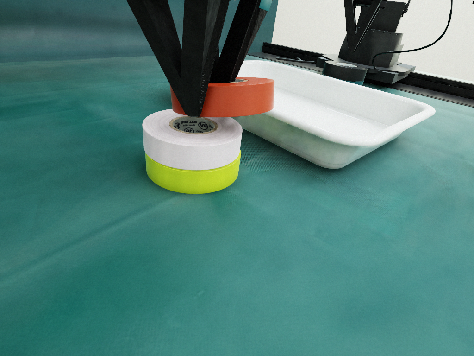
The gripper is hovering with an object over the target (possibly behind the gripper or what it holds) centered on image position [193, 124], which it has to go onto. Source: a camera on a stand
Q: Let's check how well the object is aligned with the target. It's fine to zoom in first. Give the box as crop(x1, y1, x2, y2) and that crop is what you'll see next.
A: crop(100, 0, 380, 280)
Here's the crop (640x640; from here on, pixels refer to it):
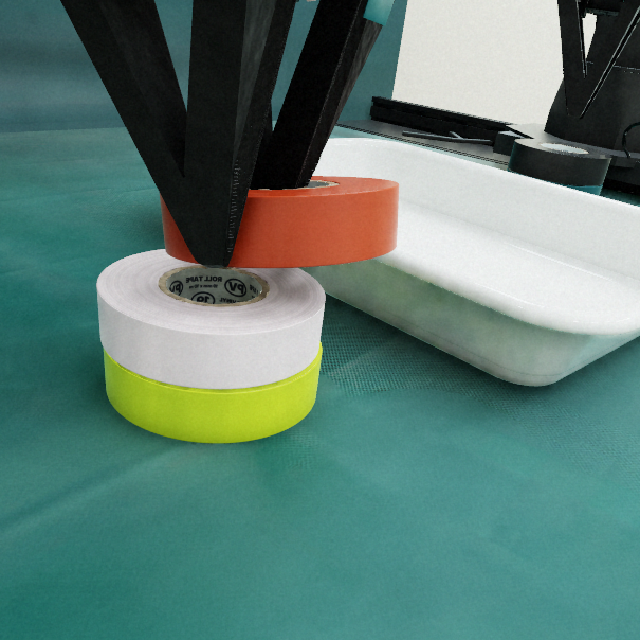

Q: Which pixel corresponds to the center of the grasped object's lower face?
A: (281, 245)

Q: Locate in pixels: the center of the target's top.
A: (214, 283)

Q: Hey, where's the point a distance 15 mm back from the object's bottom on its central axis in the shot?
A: (280, 197)

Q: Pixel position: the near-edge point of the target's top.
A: (205, 332)

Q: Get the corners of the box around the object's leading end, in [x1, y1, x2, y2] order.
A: [165, 228, 395, 268]

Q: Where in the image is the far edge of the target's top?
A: (220, 247)

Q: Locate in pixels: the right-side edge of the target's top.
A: (326, 293)

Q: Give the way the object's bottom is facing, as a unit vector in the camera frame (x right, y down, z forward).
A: [0.01, 0.91, 0.40]

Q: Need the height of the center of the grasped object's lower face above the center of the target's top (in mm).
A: 16 mm

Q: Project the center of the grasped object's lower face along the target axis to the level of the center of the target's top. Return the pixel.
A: (277, 289)

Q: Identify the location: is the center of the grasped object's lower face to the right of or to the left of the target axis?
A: right

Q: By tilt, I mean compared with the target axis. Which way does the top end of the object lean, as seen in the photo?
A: Left

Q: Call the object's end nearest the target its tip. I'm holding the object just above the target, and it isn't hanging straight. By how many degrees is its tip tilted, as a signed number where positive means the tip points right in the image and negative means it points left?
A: 7°

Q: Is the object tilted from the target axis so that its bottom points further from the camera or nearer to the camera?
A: nearer
